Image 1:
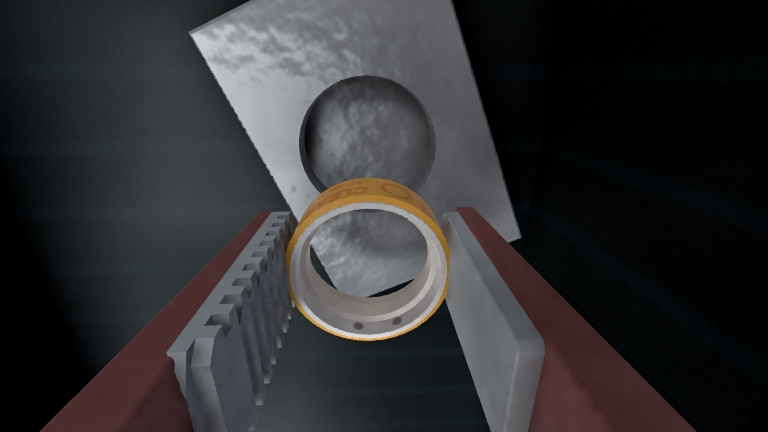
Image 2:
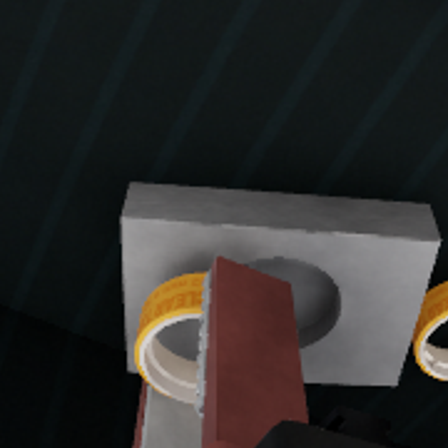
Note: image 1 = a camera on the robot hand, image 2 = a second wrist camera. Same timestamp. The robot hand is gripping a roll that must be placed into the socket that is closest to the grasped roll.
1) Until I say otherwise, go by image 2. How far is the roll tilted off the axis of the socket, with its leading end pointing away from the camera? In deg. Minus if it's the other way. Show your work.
If it were straight, the roll would be seen about 44° from end-on
It's seen about 44° from end-on
Its back end leans 44 - 44 = 0°
Answer: 0

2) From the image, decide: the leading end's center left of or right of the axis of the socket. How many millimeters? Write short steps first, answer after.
Leading end at (208,323), socket at (277,307)
Gap along the axis ≈ 16.0 mm
Pushed straight in, it lands at (211,281)
Its miss has a component of 66.2 px left
Scale that way ≈ 3.68 px/mm
Offset = 66.2 / 3.68 = 18.0 mm
Answer: left, 18.0 mm

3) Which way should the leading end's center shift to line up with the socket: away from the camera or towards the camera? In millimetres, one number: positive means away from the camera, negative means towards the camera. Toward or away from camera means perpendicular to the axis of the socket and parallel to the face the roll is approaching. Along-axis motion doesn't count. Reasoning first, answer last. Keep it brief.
Leading end at (208,323), socket at (277,307)
Gap along the axis ≈ 16.0 mm
Pushed straight in, it lands at (211,281)
Its miss has a component of 24.7 px towards the camera
Scale that way ≈ 2.74 px/mm
Offset = 24.7 / 2.74 = 9.0 mm
Answer: 9.0

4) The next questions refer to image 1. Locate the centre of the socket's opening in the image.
(368,149)

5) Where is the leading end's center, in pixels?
(369,246)

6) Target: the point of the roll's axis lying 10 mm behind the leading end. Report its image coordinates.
(369,267)

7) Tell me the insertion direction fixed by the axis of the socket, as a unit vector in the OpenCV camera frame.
[-0.05, -0.38, 0.92]

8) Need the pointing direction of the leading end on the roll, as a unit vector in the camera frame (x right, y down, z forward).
[-0.04, -0.38, 0.93]

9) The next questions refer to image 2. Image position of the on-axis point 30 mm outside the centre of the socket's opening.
(279,390)

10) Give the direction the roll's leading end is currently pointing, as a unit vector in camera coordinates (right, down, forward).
[-0.03, -0.58, 0.81]

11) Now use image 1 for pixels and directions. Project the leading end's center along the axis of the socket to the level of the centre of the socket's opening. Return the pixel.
(368,219)

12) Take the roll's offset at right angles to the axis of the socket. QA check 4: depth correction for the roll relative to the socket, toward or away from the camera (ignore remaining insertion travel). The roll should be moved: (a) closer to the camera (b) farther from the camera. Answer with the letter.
a

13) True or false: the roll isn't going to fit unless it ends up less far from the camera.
True
